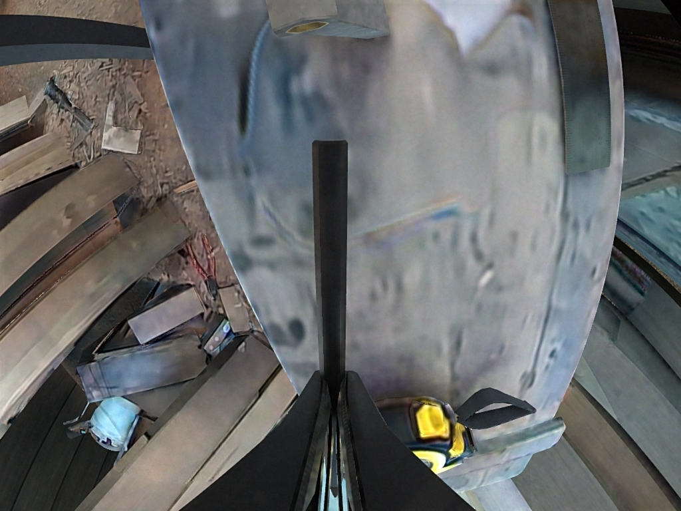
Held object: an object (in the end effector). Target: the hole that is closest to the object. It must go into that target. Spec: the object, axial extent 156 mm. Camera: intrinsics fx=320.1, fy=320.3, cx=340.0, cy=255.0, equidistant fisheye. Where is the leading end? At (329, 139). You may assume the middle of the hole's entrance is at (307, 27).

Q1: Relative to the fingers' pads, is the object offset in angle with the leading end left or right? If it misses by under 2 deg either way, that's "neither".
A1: neither
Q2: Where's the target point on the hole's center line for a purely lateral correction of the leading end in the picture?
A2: (330, 136)
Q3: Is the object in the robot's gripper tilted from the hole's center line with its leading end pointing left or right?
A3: right
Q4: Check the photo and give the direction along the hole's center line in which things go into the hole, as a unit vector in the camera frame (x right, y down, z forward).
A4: [-0.19, -0.85, -0.49]
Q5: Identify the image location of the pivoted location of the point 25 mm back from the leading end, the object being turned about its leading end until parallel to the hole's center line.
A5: (351, 245)
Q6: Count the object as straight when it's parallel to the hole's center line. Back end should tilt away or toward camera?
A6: away
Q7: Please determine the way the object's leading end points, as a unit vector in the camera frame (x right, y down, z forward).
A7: [0.00, -0.91, -0.41]
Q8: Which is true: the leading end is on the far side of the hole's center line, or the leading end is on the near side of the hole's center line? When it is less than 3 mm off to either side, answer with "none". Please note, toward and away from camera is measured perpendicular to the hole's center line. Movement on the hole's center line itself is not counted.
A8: near side
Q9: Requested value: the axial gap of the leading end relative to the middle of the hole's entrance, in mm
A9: 25 mm
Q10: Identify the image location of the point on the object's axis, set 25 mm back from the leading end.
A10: (330, 251)
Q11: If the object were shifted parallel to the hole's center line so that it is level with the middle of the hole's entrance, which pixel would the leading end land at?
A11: (304, 23)
